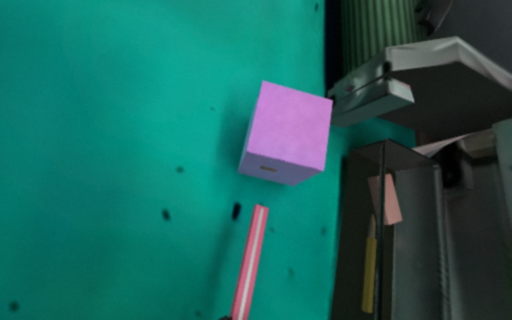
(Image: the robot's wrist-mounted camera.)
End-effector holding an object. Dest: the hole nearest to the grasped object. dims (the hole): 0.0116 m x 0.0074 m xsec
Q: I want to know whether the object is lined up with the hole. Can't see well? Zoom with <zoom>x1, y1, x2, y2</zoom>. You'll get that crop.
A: <zoom>210, 150, 320, 260</zoom>
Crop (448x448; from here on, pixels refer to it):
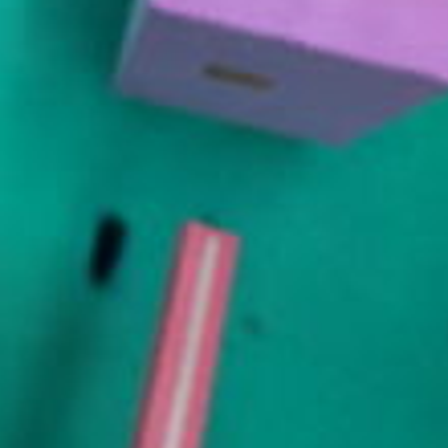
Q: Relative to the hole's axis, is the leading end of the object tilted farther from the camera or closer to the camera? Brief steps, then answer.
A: If it were straight, the object would be seen about 83° from end-on
It's seen about 70° from end-on
Its rear end leans 83 - 70 = 13° closer to the camera, so its leading end points farther from the camera
Answer: Farther
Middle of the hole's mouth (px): (237, 77)
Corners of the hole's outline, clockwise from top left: (211, 65), (270, 80), (261, 88), (204, 74)
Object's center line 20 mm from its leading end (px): (187, 339)
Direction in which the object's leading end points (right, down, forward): [0.20, -0.84, 0.51]
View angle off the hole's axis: 74 deg
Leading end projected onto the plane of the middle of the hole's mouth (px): (240, 77)
